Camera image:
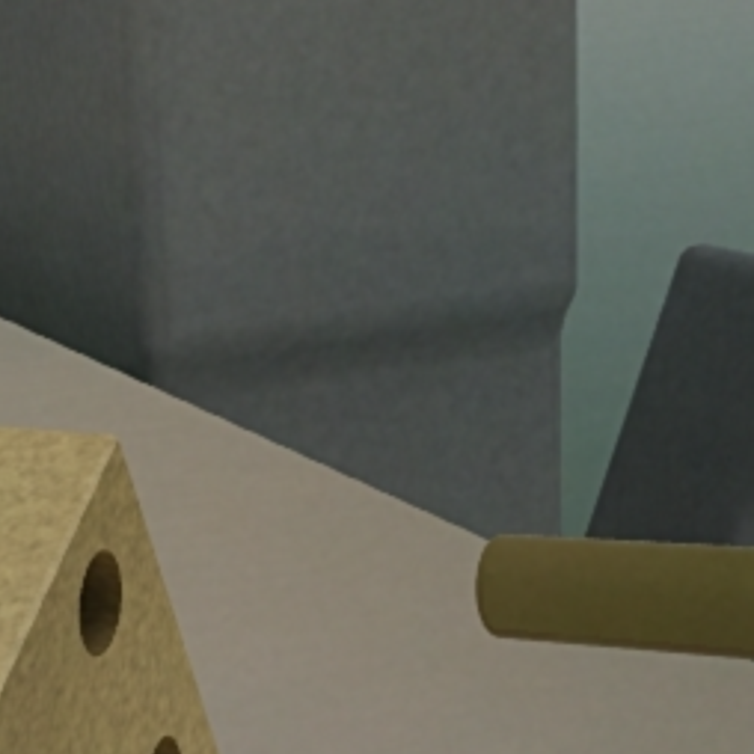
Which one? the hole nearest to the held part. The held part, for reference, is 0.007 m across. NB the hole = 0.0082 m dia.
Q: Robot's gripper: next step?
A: Swing the held part's tail end 10.6° away from the camera, pivoting on its leading end. Shift the held part 4 mm down in the image and 4 mm away from the camera. Then guide it straight in.
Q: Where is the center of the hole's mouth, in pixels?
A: (100, 603)
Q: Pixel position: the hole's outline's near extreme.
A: (79, 601)
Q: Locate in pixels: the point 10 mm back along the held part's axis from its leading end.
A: (649, 596)
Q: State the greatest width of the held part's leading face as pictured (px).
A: 104
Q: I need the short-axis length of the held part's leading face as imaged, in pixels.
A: 45
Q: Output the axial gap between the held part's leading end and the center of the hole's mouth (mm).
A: 30
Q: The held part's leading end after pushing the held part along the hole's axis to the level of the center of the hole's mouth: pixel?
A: (83, 543)
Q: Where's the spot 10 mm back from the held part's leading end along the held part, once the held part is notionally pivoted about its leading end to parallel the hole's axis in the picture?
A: (657, 602)
